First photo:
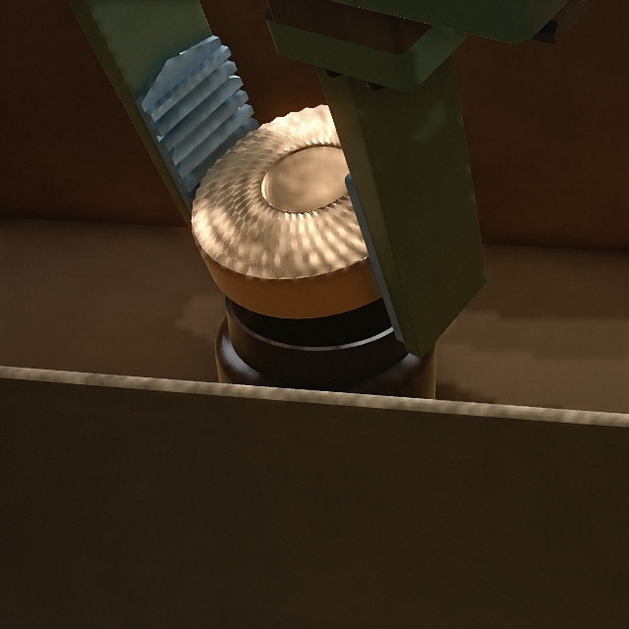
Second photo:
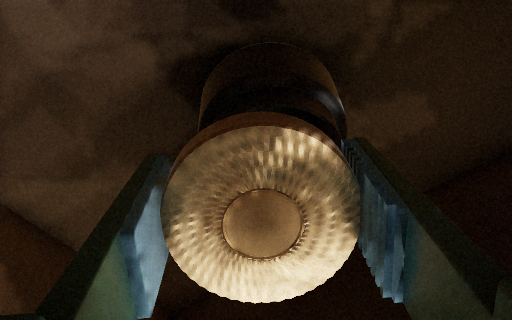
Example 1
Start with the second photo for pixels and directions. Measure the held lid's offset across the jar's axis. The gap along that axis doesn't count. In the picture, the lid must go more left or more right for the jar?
More right
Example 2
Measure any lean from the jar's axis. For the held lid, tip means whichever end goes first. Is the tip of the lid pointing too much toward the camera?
No
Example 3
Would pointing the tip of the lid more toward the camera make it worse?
No
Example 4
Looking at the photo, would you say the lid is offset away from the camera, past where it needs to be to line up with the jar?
No
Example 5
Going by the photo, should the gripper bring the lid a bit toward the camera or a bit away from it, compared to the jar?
A bit away from the camera, 4.2 mm.
